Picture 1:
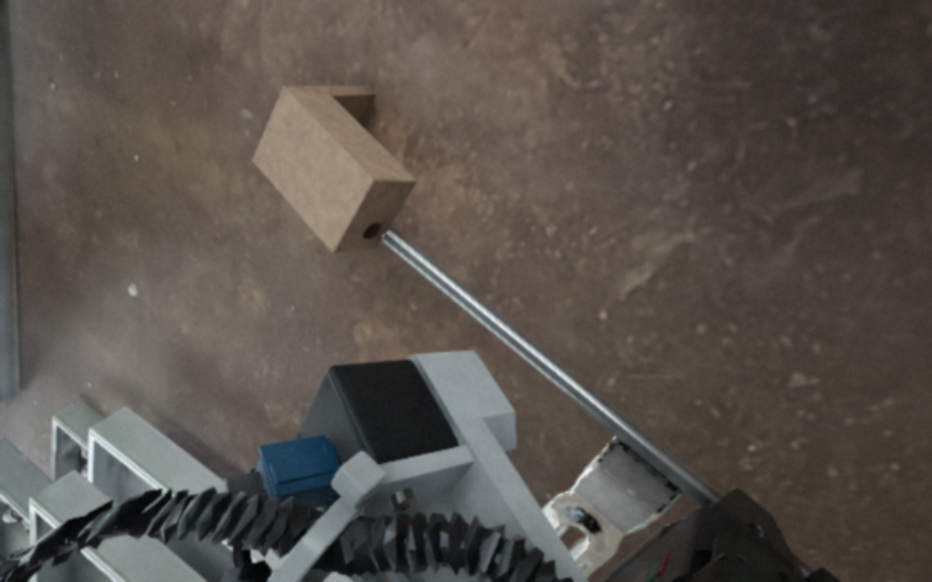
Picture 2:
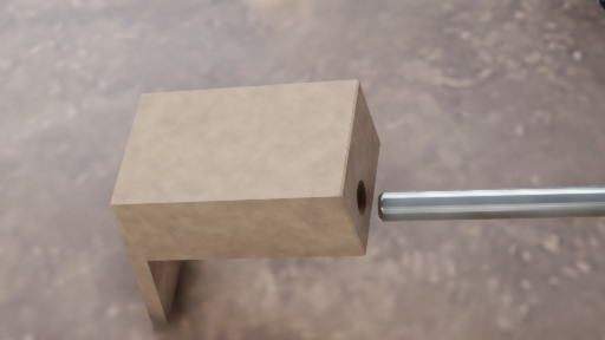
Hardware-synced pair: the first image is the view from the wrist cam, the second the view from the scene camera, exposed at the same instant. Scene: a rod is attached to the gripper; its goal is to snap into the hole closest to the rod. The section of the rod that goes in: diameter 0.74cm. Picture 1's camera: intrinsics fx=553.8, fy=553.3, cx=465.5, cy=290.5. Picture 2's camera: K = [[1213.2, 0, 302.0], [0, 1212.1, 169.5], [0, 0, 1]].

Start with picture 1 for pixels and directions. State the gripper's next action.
Swing the rod's rear end 7 deg left and 4 deg towards the camera, pivoting on its leading end. Shift the rod 3.4 mm left and 3.9 mm towards the camera. Then guide it straight in.
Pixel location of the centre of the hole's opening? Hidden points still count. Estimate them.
(372, 231)
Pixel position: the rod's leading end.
(386, 233)
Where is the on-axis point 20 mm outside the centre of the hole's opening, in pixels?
(403, 265)
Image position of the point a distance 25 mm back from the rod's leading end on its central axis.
(432, 271)
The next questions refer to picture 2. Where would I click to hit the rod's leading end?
(378, 206)
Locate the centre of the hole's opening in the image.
(361, 198)
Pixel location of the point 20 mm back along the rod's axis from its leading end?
(461, 204)
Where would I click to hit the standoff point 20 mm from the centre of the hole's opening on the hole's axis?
(443, 195)
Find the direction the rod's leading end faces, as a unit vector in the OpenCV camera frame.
[-0.99, 0.03, 0.15]
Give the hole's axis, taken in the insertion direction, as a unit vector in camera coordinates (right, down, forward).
[-0.96, 0.04, 0.29]
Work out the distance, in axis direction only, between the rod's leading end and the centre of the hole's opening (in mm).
3.1
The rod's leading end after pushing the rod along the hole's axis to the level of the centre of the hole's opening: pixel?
(366, 207)
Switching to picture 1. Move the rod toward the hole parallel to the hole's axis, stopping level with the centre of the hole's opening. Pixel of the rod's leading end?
(381, 228)
